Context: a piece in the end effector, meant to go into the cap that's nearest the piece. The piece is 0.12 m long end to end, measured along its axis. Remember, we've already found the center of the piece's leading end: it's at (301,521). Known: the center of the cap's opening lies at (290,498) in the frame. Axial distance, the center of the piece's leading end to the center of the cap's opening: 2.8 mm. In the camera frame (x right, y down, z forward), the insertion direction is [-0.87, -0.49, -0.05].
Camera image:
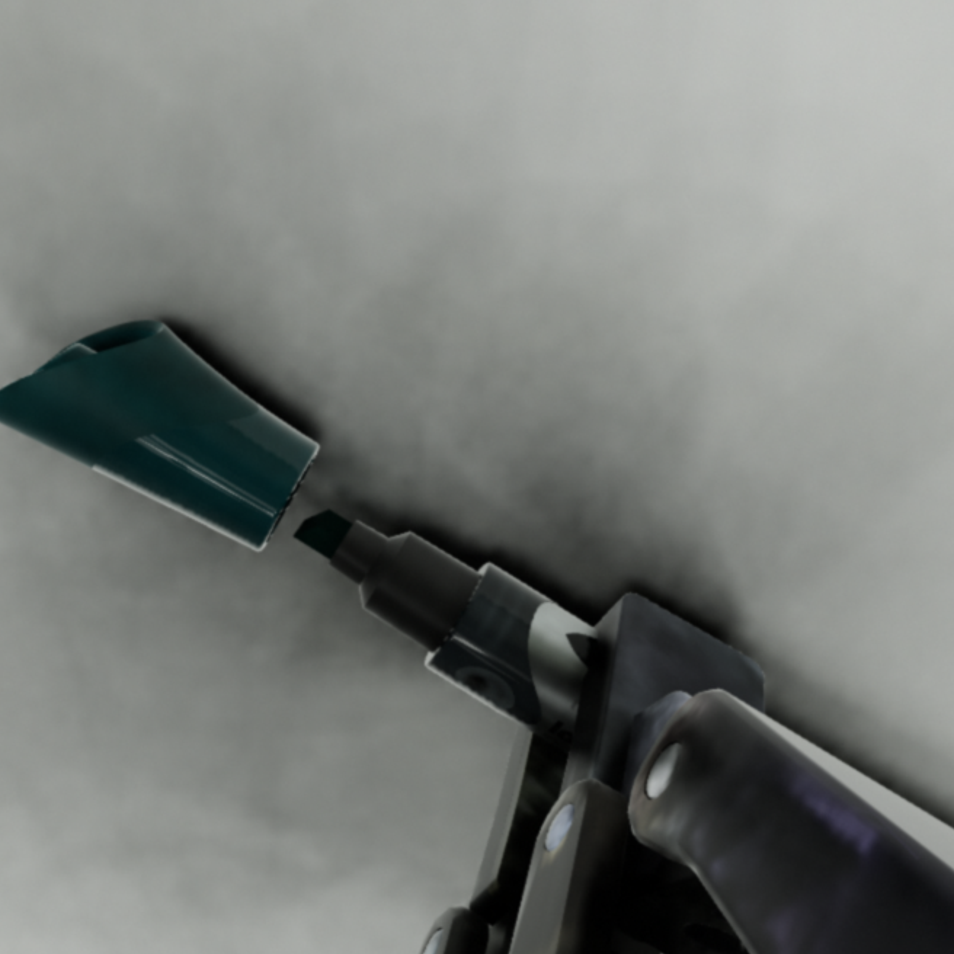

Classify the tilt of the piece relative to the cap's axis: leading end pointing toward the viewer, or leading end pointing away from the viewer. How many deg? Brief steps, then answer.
Leading end at (301,521)
30 mm back along its center line: (490,638)
If it were straight, that would be at (493,628)
The difference has a component of 2.5 px toward the viewer
At about 1.45 px/mm, that's 2.5 / 1.45 = 1.7 mm
Its back end leans asin(1.7 / 30) = 3° that way, so its leading end points away from the viewer
=> 3 degrees away
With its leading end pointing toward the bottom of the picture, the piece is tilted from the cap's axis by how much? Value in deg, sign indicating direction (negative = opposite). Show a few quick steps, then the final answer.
Leading end at (301,521)
30 mm back along its center line: (490,638)
If it were straight, that would be at (493,628)
The difference has a component of 10.6 px toward the bottom of the picture
At about 7.37 px/mm, that's 10.6 / 7.37 = 1.4 mm
Its back end leans asin(1.4 / 30) = 3° that way, so its leading end points toward the top of the picture
=> -3
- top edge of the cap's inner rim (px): (315,454)
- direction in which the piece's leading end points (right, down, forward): [-0.85, -0.53, 0.01]
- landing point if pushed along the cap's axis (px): (284,511)
